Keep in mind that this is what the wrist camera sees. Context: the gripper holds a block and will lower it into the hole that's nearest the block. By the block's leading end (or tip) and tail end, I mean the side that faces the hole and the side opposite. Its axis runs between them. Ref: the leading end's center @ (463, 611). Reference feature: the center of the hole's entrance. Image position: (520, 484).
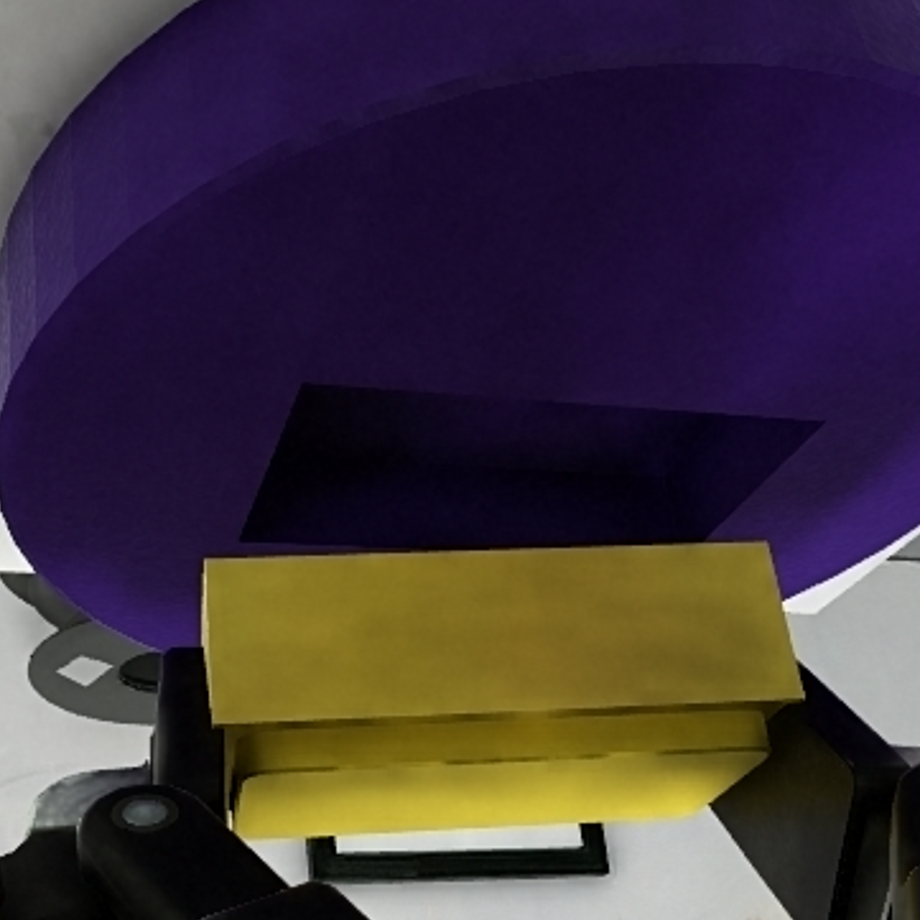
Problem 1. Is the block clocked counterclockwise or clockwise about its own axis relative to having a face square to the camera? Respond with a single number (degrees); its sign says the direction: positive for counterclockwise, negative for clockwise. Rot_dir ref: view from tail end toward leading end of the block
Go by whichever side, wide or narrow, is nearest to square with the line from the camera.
-15
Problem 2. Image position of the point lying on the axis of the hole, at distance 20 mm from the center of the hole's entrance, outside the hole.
(546, 623)
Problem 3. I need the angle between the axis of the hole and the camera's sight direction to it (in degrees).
60°
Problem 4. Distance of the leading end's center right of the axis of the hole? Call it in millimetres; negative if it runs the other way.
-10
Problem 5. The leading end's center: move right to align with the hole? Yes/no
yes
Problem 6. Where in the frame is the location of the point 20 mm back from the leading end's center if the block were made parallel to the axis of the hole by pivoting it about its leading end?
(488, 765)
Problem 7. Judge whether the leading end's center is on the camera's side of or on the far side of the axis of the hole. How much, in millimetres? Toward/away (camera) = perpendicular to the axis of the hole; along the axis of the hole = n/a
camera's side, 3 mm
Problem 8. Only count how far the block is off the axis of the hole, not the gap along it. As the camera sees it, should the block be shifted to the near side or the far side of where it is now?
the far side
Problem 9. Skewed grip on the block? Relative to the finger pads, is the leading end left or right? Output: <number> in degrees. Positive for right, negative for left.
-1
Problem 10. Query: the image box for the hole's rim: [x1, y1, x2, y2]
[238, 382, 826, 559]
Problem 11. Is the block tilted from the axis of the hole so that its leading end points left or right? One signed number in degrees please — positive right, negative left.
1
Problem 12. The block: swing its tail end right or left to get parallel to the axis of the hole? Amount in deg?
right, 1°
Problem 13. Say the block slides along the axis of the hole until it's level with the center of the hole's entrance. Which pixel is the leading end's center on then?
(443, 487)
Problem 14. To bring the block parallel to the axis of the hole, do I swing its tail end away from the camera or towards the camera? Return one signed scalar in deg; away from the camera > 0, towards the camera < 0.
-1
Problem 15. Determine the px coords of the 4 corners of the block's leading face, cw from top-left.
(203, 558), (768, 541), (671, 652), (200, 671)
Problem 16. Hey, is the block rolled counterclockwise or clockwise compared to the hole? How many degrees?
counterclockwise, 10°
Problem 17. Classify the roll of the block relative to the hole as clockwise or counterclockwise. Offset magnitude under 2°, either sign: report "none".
counterclockwise
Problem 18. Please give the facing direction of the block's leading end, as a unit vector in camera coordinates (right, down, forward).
[-0.07, -0.92, 0.38]
